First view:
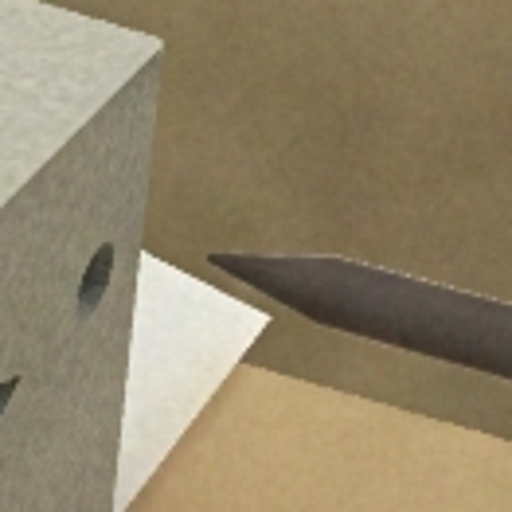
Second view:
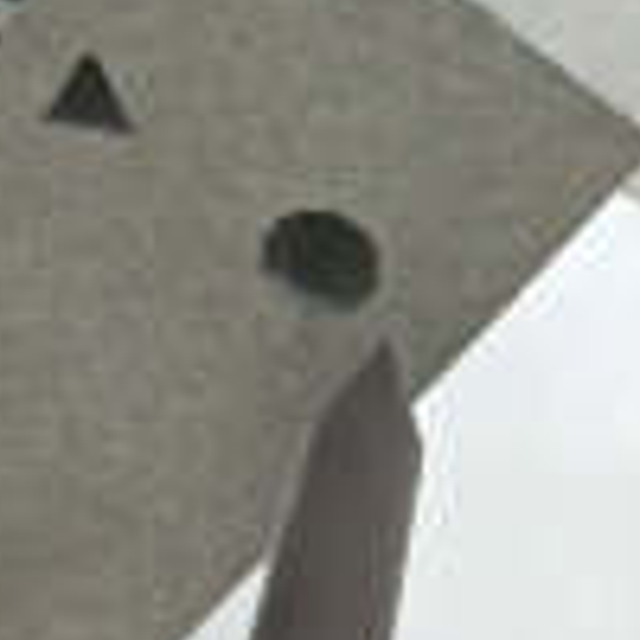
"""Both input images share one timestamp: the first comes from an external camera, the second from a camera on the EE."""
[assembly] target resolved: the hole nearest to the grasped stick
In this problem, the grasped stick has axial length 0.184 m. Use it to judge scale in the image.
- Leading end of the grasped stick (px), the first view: (207, 256)
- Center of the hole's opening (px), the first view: (95, 282)
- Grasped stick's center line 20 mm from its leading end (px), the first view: (371, 303)
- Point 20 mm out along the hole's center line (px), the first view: (252, 338)
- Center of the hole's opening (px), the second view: (318, 263)
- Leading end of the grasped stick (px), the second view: (387, 343)
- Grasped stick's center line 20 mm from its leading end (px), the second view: (353, 497)
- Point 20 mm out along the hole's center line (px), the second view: (266, 403)
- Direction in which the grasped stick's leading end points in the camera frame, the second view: [0.17, -0.48, 0.86]
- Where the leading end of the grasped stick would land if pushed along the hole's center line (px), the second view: (408, 266)
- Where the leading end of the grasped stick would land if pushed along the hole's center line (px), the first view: (118, 226)

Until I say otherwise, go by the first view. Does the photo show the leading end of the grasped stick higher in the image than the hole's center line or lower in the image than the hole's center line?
Higher

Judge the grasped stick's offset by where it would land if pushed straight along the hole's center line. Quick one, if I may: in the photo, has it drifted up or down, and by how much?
Up, 7.1 mm

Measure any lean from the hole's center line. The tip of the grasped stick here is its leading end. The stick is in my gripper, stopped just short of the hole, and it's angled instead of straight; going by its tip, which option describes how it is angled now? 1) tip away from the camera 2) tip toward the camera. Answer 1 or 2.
1

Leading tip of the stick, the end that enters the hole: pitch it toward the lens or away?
Toward the lens

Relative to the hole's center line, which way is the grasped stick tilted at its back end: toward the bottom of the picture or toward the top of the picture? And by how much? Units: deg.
3 deg up

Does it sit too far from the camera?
Yes.

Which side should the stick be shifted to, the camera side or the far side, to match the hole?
The camera side, 1.2 mm.

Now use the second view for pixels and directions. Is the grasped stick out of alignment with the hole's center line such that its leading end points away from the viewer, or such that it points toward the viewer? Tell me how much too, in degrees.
3 deg away

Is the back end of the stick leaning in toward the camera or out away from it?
toward

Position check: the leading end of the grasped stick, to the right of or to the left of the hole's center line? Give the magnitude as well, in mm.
6.8 mm right

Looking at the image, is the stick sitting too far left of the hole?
No
